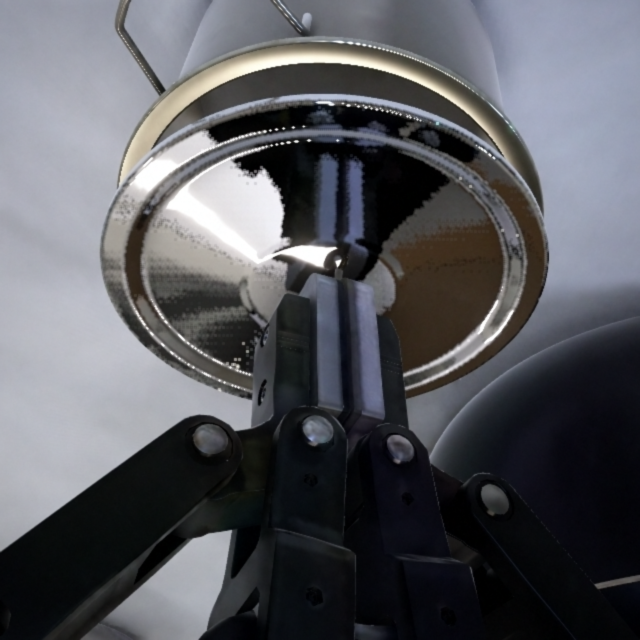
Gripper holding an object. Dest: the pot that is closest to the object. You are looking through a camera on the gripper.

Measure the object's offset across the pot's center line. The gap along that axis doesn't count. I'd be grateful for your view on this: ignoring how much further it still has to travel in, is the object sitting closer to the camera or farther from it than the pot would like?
farther
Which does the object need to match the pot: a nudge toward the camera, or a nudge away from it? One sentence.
It needs a nudge toward the camera.
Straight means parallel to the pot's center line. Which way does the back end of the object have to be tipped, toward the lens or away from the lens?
Toward the lens
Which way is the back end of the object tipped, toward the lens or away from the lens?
Away from the lens
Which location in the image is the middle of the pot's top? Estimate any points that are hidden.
(326, 241)
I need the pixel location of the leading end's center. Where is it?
(323, 282)
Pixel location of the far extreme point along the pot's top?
(313, 372)
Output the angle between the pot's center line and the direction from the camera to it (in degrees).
41.3°
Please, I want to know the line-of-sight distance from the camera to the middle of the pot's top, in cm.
17.3 cm
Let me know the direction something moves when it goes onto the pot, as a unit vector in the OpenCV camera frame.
[0.07, -0.73, 0.68]
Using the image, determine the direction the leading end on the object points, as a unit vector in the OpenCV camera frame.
[0.01, -0.77, 0.64]
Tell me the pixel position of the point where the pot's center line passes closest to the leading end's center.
(324, 268)
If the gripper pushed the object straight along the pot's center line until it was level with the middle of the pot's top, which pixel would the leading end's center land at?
(326, 255)
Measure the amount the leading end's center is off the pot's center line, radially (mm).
4.6 mm
